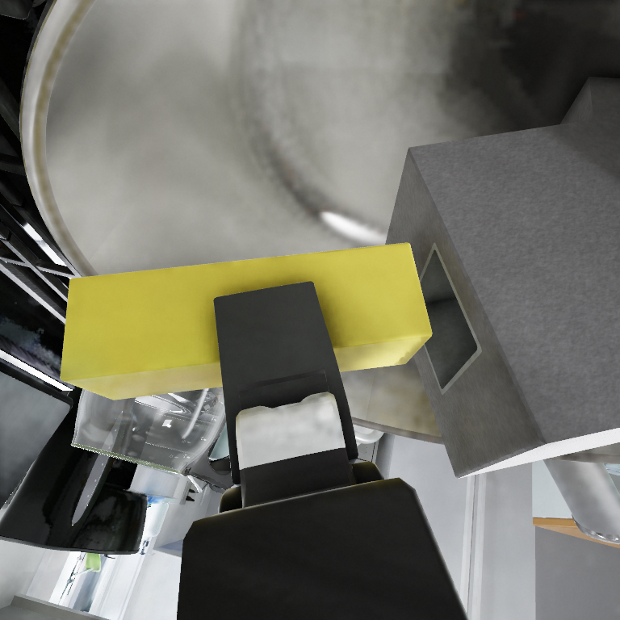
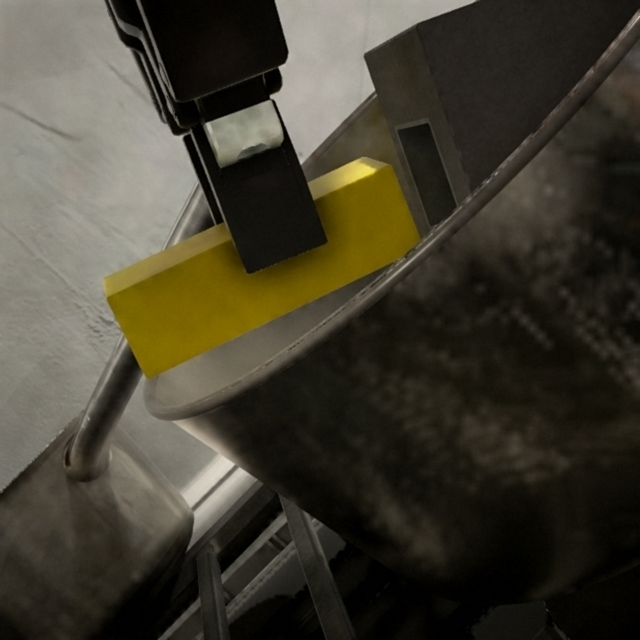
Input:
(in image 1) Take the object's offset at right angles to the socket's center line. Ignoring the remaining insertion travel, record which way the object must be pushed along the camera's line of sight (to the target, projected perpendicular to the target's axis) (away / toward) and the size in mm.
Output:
Away, 5.8 mm

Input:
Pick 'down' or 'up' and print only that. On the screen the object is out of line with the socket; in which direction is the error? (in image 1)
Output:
up

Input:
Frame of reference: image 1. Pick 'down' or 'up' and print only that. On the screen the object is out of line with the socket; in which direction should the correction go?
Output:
down

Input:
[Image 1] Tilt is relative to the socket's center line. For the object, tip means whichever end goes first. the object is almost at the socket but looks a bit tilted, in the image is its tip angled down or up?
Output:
its tip is angled down.
